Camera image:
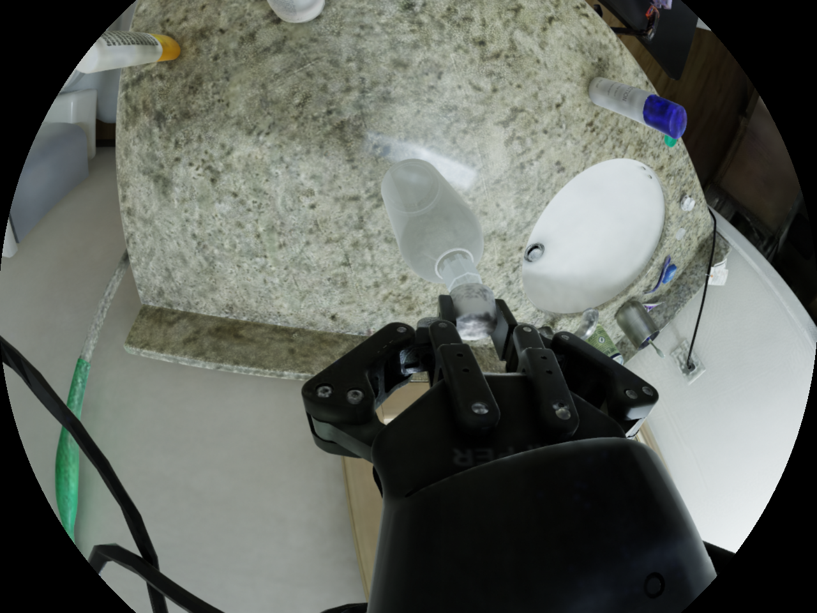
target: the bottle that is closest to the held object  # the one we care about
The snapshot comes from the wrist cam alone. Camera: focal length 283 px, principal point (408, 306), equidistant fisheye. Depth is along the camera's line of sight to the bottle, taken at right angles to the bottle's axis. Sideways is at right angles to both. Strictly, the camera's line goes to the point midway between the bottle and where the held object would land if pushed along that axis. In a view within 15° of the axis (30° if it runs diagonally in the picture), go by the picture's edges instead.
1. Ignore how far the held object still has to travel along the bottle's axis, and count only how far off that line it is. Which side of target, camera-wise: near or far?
Far.
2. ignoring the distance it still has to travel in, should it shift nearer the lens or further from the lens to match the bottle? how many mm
nearer the lens, 3 mm
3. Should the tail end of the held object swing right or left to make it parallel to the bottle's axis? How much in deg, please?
right, 17°
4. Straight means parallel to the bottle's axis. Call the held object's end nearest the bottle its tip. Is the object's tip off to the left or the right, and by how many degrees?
The right, 17°
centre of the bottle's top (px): (465, 286)
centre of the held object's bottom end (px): (471, 298)
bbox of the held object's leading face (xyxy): [447, 282, 494, 312]
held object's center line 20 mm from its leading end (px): (473, 326)
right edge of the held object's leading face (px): (493, 292)
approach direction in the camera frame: [-0.20, -0.71, 0.67]
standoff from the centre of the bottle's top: 8 mm
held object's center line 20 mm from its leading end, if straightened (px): (483, 323)
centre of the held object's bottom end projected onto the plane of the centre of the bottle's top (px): (466, 289)
